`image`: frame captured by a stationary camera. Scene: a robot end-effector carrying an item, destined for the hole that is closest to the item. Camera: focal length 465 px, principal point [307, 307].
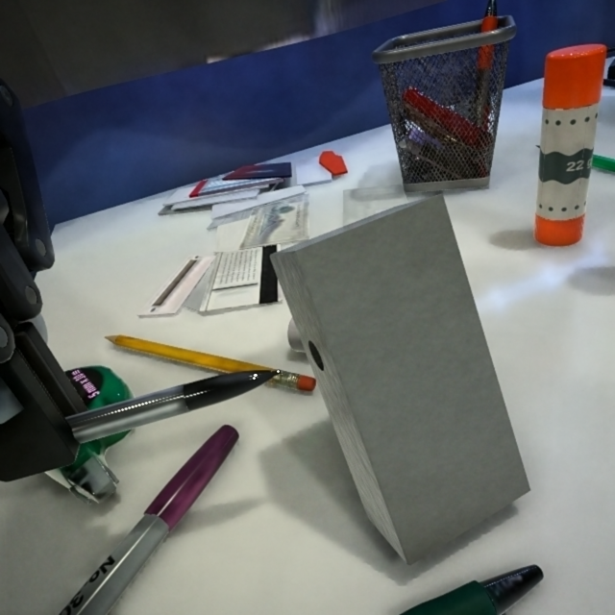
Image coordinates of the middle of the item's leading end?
[280, 371]
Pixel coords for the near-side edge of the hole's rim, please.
[319, 354]
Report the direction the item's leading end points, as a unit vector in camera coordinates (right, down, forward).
[0.96, -0.26, 0.04]
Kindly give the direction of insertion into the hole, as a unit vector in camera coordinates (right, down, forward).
[0.89, -0.38, 0.25]
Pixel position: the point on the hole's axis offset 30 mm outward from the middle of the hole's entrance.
[220, 399]
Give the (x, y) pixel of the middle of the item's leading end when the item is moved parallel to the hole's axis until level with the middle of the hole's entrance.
[312, 357]
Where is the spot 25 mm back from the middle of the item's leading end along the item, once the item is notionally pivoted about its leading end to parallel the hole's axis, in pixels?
[201, 407]
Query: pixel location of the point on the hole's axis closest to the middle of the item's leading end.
[283, 370]
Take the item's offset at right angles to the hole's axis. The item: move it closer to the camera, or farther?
Closer
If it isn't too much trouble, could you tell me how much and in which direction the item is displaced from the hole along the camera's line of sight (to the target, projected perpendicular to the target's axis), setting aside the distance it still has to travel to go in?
5.7 mm away from the camera
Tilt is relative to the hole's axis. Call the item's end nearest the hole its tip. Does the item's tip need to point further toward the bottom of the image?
No
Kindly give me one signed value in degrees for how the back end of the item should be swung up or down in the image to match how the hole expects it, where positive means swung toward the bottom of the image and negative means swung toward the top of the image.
+9°
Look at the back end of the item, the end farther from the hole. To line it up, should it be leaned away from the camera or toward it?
Toward it
